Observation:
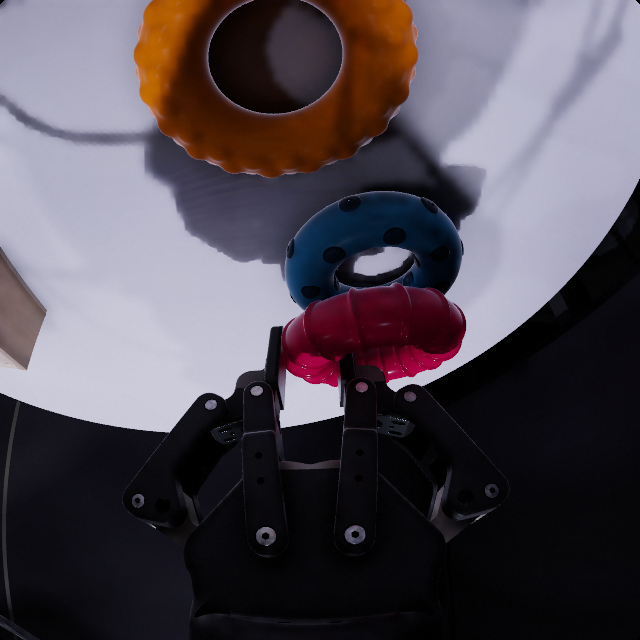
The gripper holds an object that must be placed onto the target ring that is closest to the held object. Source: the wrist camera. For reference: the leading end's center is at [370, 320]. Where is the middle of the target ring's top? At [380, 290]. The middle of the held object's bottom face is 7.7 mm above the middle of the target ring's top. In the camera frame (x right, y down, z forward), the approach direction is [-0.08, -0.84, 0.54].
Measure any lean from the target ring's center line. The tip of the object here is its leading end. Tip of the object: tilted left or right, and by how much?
Right by 2°
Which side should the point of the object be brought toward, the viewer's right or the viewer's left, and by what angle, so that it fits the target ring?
The viewer's left, 2°
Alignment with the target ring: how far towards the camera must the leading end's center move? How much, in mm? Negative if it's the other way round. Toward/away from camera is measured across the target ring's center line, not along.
13
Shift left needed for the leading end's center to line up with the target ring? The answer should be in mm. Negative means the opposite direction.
-9
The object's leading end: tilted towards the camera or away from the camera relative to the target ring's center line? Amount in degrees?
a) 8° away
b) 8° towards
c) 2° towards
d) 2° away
b
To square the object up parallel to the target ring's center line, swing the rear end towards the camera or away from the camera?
Towards
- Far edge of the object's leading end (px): [377, 344]
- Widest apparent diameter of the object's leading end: 151 px
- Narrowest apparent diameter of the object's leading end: 62 px
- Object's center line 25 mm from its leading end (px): [377, 366]
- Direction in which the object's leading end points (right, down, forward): [-0.08, -0.91, 0.41]
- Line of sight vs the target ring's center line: 54°
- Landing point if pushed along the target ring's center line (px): [367, 308]
